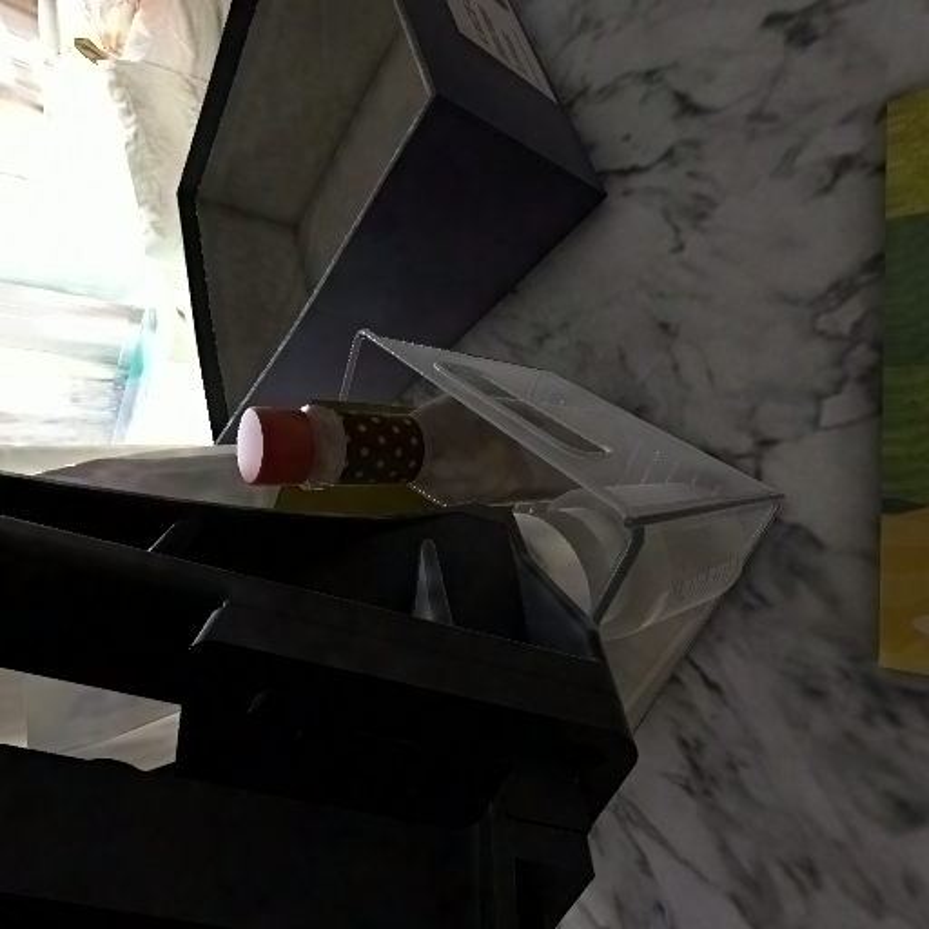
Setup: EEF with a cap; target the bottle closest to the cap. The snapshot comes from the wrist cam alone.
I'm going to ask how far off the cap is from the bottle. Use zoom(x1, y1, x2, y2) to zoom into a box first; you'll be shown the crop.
zoom(400, 490, 680, 770)
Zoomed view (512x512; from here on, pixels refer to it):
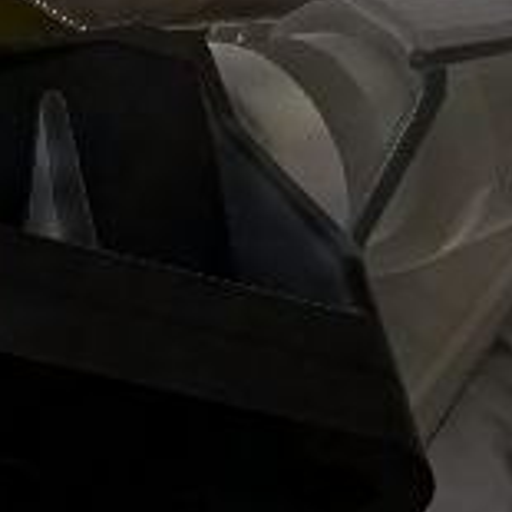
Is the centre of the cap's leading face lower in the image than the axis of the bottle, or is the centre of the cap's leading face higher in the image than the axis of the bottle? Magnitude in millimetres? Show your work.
Leading end at [229, 180], bottle at [285, 148]
Gap along the axis ≈ 17.1 mm
Pushed straight on, it lands at [292, 164]
Its miss has a component of 16.8 px toward the bottom of the picture
Scale that way ≈ 5.75 px/mm
Offset = 16.8 / 5.75 = 2.9 mm
Answer: lower, 2.9 mm
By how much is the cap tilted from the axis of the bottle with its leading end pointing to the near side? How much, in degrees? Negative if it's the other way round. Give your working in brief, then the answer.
If it were straight, the cap would be seen about 42° from end-on
It's seen about 42° from end-on
Its tail end leans 42 - 42 = 0°
Answer: 0
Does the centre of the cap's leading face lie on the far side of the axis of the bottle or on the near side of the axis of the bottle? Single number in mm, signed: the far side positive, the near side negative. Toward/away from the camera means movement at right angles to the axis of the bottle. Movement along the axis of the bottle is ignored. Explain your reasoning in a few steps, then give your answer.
Leading end at [229, 180], bottle at [285, 148]
Gap along the axis ≈ 17.1 mm
Pushed straight on, it lands at [292, 164]
Its miss has a component of 1.8 px to the near side
Scale that way ≈ 4.35 px/mm
Offset = 1.8 / 4.35 = 0.4 mm
Answer: -0.4
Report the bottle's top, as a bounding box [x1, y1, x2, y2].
[203, 37, 384, 261]
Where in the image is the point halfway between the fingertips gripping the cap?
[119, 159]
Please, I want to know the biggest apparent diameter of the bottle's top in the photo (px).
231 px
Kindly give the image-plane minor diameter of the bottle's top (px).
175 px
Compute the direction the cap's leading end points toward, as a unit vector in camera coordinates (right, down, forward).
[0.71, -0.06, 0.70]
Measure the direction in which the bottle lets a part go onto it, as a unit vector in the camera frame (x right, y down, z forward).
[0.74, 0.00, 0.68]
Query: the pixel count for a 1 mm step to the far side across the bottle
4.3
